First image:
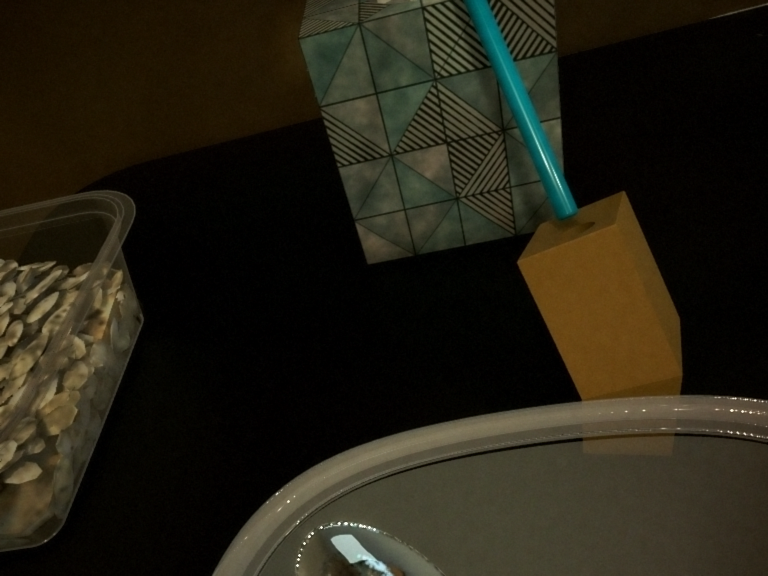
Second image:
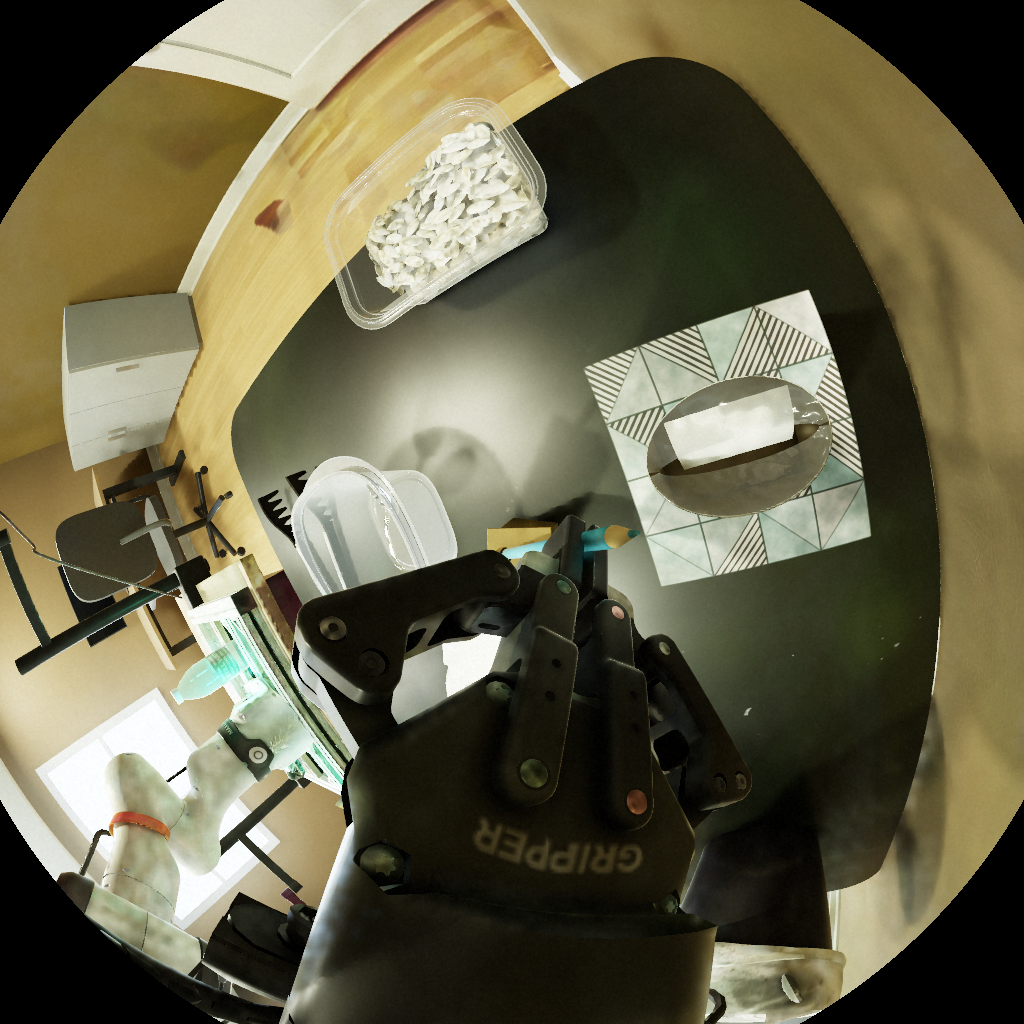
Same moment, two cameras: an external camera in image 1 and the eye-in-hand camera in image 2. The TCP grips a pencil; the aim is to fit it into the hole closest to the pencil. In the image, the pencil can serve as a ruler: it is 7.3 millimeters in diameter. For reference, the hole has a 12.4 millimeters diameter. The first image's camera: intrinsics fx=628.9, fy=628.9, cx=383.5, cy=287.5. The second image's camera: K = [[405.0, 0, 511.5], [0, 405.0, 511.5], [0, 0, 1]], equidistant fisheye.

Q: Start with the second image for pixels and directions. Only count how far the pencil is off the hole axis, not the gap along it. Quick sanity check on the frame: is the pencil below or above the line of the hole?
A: Above

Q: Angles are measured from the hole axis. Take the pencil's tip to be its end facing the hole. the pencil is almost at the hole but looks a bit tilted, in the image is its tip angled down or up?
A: its tip is angled down.

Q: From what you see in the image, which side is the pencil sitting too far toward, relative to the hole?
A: The right

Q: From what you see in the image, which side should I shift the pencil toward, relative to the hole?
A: The left

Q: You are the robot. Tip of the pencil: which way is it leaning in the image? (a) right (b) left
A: b
